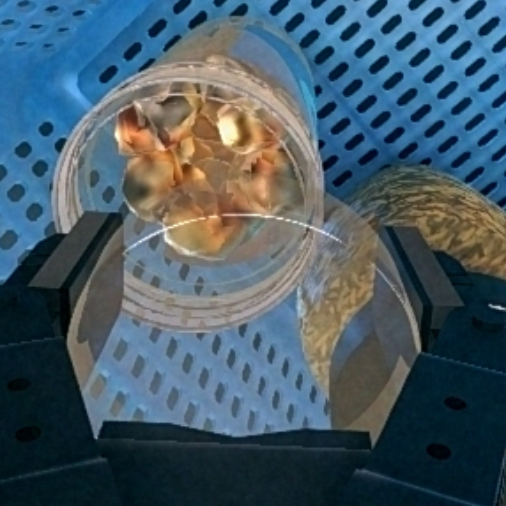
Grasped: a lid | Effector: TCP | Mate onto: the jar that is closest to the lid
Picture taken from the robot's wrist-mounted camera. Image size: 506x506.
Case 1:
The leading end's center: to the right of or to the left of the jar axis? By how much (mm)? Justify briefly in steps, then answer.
Leading end at [246, 324], jar at [186, 211]
Gap along the axis ≈ 26.1 mm
Pushed straight on, it lands at [256, 260]
Its miss has a component of 80.4 px to the right
Scale that way ≈ 4.97 px/mm
Offset = 80.4 / 4.97 = 16.2 mm
=> 16.2 mm right
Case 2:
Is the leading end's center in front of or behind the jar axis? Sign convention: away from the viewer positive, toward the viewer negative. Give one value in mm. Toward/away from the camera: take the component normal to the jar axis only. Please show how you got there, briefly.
Leading end at [246, 324], jar at [186, 211]
Gap along the axis ≈ 26.1 mm
Pushed straight on, it lands at [256, 260]
Its miss has a component of 29.0 px away from the viewer
Scale that way ≈ 4.59 px/mm
Offset = 29.0 / 4.59 = 6.3 mm
=> 6.3
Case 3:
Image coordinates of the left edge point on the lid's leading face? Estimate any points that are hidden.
[88, 286]
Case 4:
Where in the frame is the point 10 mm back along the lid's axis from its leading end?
[244, 356]
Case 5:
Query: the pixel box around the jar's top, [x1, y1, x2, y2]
[50, 75, 324, 334]
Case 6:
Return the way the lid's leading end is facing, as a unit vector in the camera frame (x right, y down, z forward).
[-0.01, -0.30, 0.95]
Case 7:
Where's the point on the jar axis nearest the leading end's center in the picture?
[162, 266]
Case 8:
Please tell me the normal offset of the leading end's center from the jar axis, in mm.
17.4
